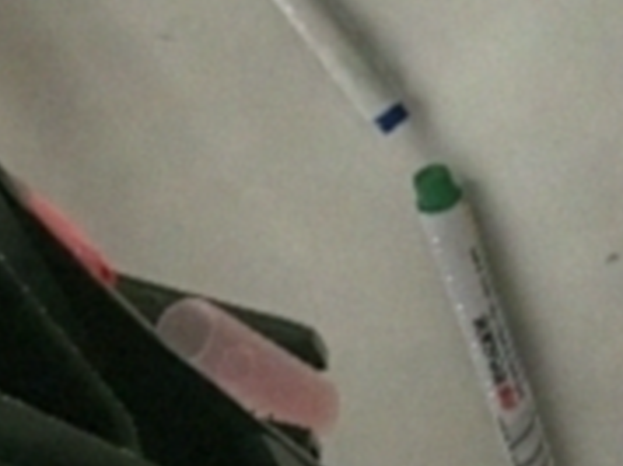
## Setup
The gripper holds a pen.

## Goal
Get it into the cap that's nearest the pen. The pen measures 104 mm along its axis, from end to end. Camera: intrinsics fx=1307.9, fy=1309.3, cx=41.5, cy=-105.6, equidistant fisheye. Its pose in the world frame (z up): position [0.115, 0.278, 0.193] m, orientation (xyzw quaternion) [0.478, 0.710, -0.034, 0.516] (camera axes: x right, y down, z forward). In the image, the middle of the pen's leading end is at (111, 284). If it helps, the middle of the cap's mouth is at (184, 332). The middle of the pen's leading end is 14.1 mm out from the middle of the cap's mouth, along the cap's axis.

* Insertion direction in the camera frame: [0.63, 0.58, 0.51]
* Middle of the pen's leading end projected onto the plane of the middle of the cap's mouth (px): (162, 317)
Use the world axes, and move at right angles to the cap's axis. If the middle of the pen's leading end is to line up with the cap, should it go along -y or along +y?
+y
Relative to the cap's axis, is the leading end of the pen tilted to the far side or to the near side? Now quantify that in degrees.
Can't tell exactly from this view: somewhere between 28 deg to the near side and 4 deg to the far side. A closer look or another angle would help.
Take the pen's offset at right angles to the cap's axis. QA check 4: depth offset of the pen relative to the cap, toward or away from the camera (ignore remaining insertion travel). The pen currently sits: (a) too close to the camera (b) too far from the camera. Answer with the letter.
b
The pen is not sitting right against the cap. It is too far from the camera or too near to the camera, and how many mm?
Too far from the camera, by 6 mm.
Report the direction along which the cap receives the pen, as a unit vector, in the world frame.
[0.77, 0.44, -0.46]
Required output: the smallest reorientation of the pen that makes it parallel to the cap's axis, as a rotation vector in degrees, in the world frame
[0, 0, 0]
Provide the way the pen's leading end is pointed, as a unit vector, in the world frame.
[0.76, 0.45, -0.47]
